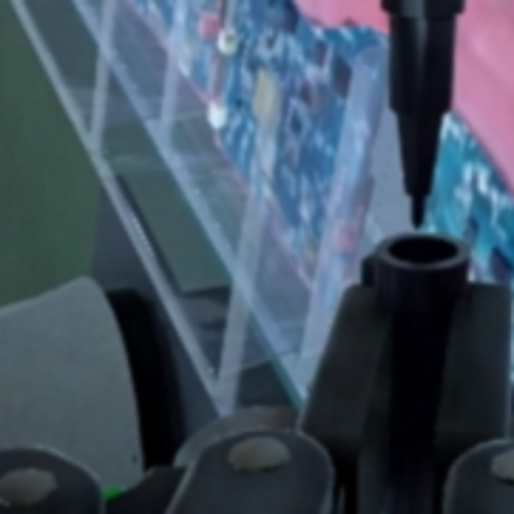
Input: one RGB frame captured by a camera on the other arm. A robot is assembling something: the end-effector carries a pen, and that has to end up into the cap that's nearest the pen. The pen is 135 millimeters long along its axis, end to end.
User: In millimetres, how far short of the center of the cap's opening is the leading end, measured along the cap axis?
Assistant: 0.8 mm

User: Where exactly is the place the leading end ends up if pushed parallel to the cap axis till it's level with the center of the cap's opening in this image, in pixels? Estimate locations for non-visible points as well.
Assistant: [417, 235]

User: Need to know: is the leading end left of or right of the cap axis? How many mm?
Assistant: left, 0.8 mm

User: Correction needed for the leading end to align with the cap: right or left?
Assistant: right

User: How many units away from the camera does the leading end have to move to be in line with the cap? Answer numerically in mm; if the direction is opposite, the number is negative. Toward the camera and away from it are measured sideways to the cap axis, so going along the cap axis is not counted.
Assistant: -4.4

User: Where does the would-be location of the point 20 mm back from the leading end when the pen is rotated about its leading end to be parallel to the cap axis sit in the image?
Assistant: [421, 63]

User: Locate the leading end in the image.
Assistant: [417, 228]

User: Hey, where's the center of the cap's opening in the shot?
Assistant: [423, 250]

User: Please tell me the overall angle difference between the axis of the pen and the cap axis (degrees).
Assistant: 0°
